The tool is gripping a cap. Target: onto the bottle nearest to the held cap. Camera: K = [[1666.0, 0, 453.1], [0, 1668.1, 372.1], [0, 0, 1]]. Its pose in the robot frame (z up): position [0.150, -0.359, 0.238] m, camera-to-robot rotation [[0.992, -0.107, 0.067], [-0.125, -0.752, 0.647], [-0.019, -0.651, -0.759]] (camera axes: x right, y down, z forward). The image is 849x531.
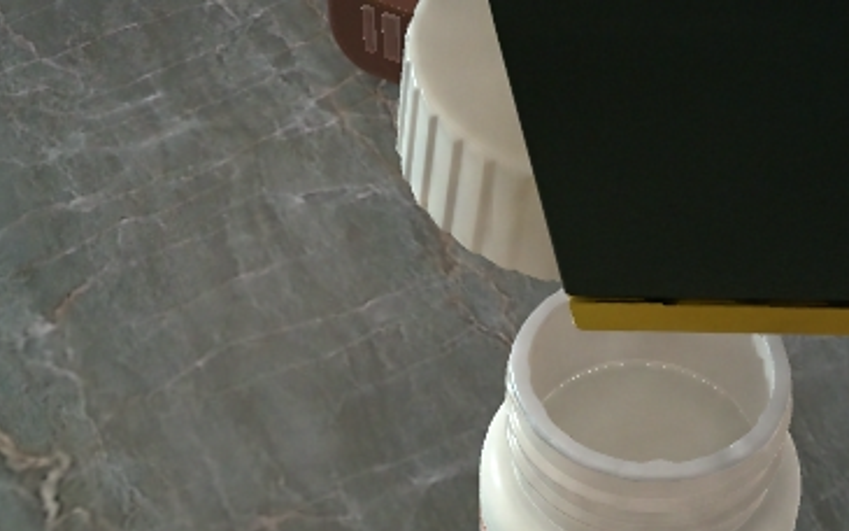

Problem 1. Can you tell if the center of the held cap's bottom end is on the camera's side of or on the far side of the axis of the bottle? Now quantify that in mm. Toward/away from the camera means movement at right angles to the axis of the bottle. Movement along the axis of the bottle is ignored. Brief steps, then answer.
Leading end at (575, 148), bottle at (650, 365)
Gap along the axis ≈ 30.7 mm
Pushed straight on, it lands at (567, 326)
Its miss has a component of 33.4 px away from the camera
Scale that way ≈ 5.81 px/mm
Offset = 33.4 / 5.81 = 5.7 mm
Final answer: 5.7 mm to the far side

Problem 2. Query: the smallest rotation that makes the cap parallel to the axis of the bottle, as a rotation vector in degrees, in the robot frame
[-4, -5, 0]

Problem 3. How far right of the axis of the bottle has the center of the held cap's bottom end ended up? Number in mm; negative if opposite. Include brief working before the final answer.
Leading end at (575, 148), bottle at (650, 365)
Gap along the axis ≈ 30.7 mm
Pushed straight on, it lands at (567, 326)
Its miss has a component of 86.6 px left
Scale that way ≈ 7.8 px/mm
Offset = 86.6 / 7.8 = 11.1 mm
Final answer: -11.1

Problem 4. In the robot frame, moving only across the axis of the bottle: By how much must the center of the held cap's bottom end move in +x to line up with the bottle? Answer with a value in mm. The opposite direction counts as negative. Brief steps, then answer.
Move right ≈ 11.1 mm, along [0.97, -0.24, 0.00]
Move away from the camera ≈ -5.7 mm, along [0.24, 0.97, 0.00]
x: 11.1 × 0.97 + -5.7 × 0.24 = 9.4 mm
Final answer: +9.4

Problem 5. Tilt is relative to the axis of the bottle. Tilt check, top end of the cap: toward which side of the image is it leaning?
Right

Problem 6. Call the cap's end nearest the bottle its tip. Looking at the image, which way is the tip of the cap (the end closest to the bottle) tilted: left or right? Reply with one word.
left

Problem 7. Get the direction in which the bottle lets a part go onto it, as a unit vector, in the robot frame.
[0.00, 0.00, -1.00]

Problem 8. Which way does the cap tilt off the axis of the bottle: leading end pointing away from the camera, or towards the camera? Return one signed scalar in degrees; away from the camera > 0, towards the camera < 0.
+3

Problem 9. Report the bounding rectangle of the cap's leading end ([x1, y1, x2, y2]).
[397, 26, 754, 285]

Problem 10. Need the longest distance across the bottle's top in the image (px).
284

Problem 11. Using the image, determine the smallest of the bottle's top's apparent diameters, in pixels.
211

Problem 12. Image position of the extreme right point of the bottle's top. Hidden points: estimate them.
(794, 377)

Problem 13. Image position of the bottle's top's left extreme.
(508, 355)

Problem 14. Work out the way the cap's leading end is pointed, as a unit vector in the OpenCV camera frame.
[-0.08, 0.60, 0.80]

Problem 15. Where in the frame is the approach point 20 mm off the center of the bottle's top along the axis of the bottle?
(662, 255)
